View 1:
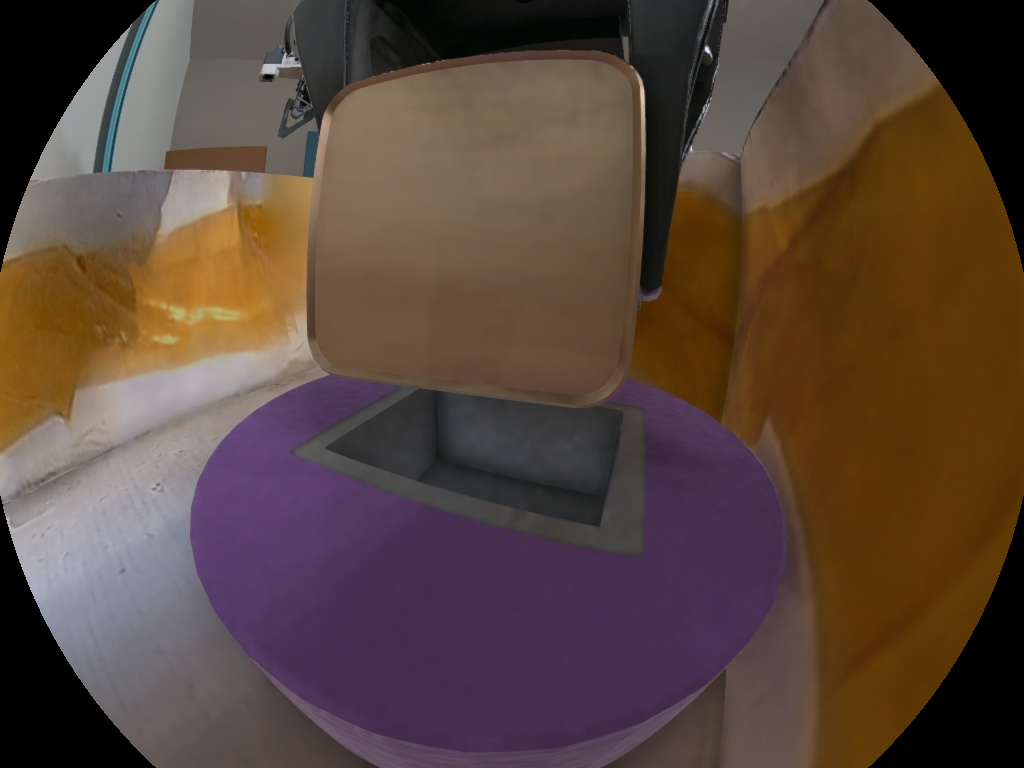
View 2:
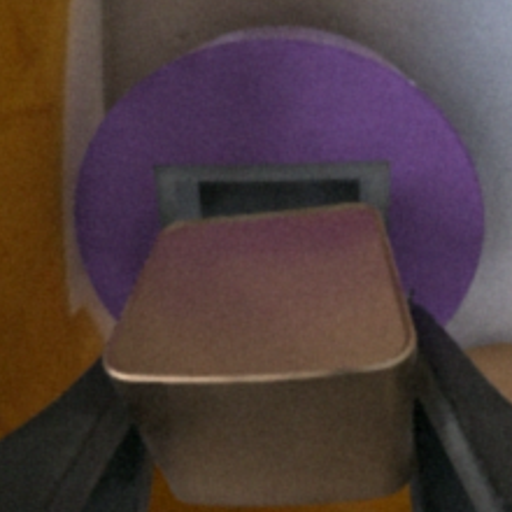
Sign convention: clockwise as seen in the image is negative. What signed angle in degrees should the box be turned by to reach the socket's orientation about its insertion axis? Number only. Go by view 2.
-6
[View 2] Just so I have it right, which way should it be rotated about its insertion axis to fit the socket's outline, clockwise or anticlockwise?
Clockwise
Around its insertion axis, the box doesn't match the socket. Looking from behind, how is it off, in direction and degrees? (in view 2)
Counter-clockwise by 6°
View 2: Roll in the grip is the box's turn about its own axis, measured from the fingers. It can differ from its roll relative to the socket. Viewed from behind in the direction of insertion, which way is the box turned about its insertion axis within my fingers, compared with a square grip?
Anticlockwise
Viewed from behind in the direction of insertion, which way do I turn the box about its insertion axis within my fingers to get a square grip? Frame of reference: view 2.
Clockwise
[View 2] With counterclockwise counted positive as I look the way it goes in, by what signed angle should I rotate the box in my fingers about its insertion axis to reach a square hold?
-8°
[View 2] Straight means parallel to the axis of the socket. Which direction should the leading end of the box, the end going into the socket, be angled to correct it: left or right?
right
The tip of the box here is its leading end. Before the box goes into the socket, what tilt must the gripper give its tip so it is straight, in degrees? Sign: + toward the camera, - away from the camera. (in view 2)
-4°
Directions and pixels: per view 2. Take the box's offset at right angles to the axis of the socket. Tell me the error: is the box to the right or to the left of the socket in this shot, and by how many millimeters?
To the right, 2.3 millimeters
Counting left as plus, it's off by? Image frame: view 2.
-2.3 mm
